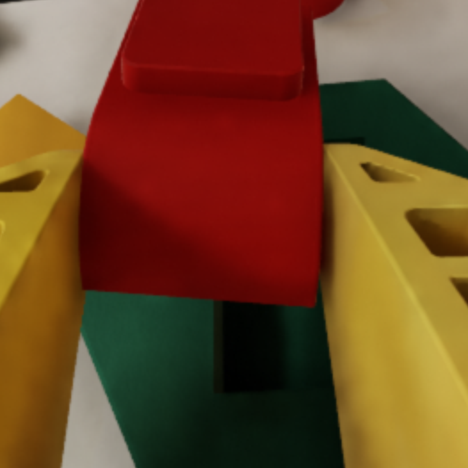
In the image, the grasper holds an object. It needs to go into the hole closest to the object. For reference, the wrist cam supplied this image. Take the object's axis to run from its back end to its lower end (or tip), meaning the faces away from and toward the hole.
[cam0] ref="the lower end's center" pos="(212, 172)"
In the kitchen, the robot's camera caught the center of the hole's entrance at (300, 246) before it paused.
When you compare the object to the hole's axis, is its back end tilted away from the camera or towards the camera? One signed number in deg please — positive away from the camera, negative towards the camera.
10
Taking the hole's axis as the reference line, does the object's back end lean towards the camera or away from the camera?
Away
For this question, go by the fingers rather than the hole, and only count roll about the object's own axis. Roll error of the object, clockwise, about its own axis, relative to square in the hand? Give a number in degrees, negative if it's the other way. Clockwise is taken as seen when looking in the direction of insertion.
6
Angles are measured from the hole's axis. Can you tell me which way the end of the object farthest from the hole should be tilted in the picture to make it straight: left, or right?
Left
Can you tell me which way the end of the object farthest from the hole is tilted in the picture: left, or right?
Right
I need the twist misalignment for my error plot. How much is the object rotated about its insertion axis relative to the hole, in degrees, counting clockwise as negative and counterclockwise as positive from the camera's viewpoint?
-4°
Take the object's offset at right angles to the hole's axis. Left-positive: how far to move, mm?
-13.5 mm
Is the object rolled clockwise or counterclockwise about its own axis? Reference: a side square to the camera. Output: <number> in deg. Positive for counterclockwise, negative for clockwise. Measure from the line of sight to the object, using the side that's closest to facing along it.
-5
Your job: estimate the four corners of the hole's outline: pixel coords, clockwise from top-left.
(214, 148), (365, 136), (419, 381), (213, 393)
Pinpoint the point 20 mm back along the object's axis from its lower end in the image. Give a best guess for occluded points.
(213, 71)
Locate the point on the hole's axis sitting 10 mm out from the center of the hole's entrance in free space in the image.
(298, 216)
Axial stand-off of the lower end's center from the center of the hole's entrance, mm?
25.3 mm
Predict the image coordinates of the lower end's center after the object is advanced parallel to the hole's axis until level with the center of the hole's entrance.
(229, 252)
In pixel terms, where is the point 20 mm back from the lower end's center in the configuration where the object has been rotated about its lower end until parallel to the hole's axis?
(194, 89)
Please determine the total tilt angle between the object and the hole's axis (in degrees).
13°
